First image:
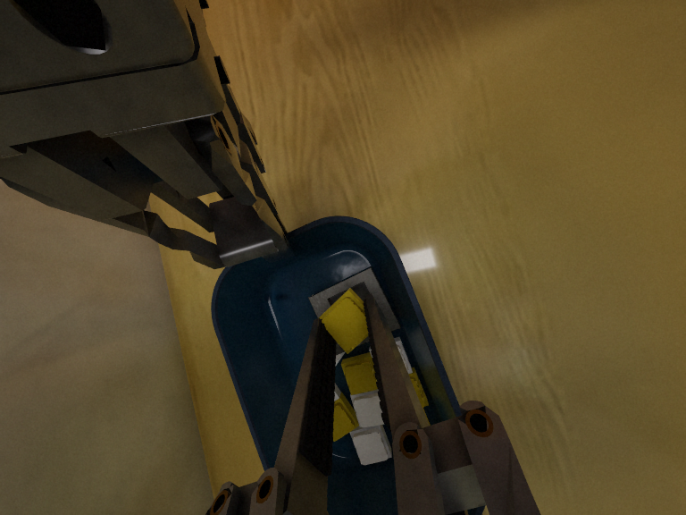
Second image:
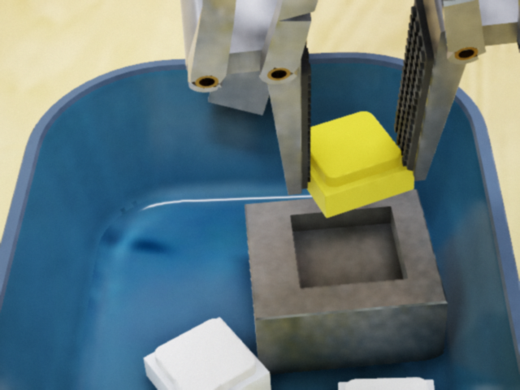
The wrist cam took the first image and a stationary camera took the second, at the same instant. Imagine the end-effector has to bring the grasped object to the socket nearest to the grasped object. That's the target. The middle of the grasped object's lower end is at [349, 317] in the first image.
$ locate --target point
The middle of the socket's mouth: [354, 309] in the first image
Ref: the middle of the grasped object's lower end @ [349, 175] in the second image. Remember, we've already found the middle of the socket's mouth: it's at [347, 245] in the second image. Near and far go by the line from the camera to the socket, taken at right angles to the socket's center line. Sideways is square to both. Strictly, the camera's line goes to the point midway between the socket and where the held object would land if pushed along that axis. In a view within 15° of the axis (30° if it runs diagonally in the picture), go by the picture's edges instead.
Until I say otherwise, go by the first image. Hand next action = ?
Twist the grasped object 18° clockwise, as seen from its back end. Then slide it straight in.
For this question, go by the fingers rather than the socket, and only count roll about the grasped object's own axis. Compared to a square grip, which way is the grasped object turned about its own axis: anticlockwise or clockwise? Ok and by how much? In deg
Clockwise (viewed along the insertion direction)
17° anticlockwise
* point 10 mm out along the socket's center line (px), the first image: [352, 312]
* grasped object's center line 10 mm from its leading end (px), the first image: [347, 322]
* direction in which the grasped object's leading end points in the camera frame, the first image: [0.18, -0.02, 0.98]
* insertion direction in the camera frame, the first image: [0.17, -0.01, 0.99]
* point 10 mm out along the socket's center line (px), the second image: [347, 224]
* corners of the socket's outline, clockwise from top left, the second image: [290, 215], [391, 206], [408, 278], [300, 288]
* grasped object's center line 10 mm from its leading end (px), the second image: [349, 152]
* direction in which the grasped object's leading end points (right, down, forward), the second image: [0.07, 0.74, 0.67]
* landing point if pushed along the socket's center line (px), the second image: [349, 242]
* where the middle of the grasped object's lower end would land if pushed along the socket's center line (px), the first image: [354, 307]
